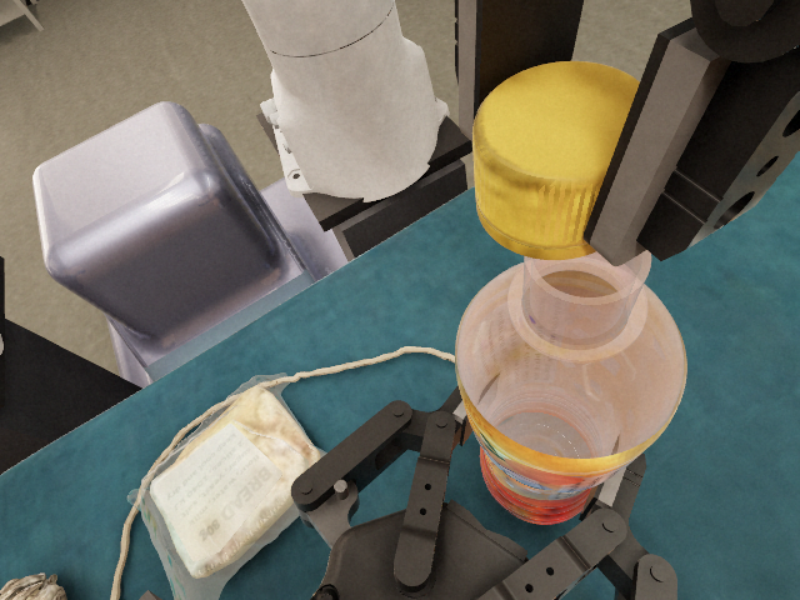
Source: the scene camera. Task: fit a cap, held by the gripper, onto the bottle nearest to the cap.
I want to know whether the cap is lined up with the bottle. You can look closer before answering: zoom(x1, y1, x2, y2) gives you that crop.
zoom(330, 70, 690, 430)
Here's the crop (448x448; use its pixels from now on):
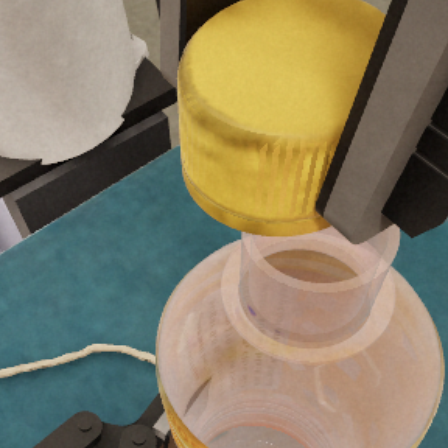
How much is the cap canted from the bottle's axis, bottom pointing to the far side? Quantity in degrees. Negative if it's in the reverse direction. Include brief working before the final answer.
If it were straight, the cap would be seen about 42° from end-on
It's seen about 41° from end-on
Its upper end leans 42 - 41 = 1° to the near side, so its bottom points to the far side
=> 1
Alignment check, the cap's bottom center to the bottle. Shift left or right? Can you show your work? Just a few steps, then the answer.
Bottom at x=277, y=158, bottle at x=318, y=228
Gap along the axis ≈ 11.1 mm
Pushed straight on, it lands at x=271, y=201
Its miss has a component of 50.7 px left
Scale that way ≈ 6.04 px/mm
Offset = 50.7 / 6.04 = 8.4 mm
=> right
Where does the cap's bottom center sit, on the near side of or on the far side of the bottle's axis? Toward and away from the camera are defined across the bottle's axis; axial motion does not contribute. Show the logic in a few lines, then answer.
Bottom at x=277, y=158, bottle at x=318, y=228
Gap along the axis ≈ 11.1 mm
Pushed straight on, it lands at x=271, y=201
Its miss has a component of 21.0 px to the far side
Scale that way ≈ 4.61 px/mm
Offset = 21.0 / 4.61 = 4.6 mm
=> far side
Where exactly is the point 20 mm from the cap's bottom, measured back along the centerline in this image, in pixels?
x=290, y=56
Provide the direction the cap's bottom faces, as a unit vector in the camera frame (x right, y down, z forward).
[0.19, 0.48, 0.85]
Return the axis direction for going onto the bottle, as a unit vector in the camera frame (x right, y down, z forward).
[0.20, 0.50, 0.84]
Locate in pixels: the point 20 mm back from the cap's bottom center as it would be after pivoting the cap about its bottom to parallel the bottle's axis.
x=289, y=54
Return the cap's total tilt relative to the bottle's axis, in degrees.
1 deg
